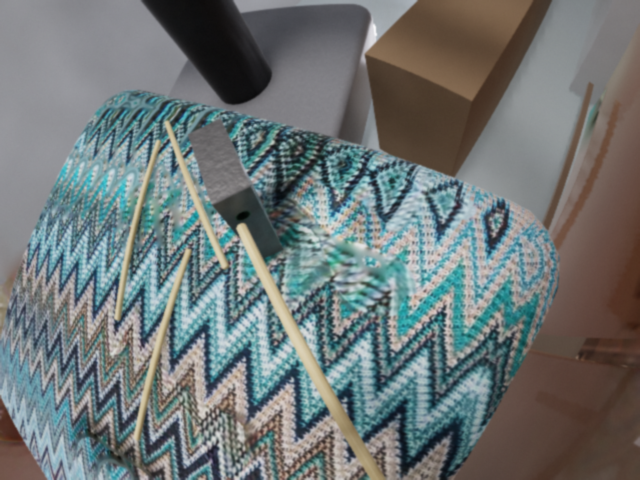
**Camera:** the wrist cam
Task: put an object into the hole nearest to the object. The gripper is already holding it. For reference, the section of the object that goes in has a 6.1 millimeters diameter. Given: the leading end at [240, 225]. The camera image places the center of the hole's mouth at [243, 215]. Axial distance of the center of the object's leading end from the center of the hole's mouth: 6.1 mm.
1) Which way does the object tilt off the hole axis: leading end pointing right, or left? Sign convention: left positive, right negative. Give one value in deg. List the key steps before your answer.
Leading end at [240, 225]
50 mm back along its center line: [279, 305]
If it were straight, that would be at [276, 306]
The difference has a component of 3.7 px right
At about 1.97 px/mm, that's 3.7 / 1.97 = 1.9 mm
Its tail end leans asin(1.9 / 50) = 2° that way, so its leading end points left
Answer: 2

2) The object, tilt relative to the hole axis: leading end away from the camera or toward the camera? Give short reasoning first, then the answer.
If it were straight, the object would be seen about 62° from end-on
It's seen about 63° from end-on
Its tail end leans 63 - 62 = 1° away from the camera, so its leading end points toward the camera
Answer: Toward

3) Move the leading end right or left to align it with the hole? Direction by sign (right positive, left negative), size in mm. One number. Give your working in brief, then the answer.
Leading end at [240, 225], hole at [243, 215]
Gap along the axis ≈ 6.1 mm
Pushed straight in, it lands at [236, 216]
Its miss has a component of 6.0 px left
Scale that way ≈ 1.76 px/mm
Offset = 6.0 / 1.76 = 3.4 mm
Answer: 3.4
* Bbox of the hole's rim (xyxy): [236, 211, 250, 220]
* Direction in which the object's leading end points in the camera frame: [-0.47, -0.83, 0.30]
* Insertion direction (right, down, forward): [-0.44, -0.83, 0.34]
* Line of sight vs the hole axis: 61 degrees
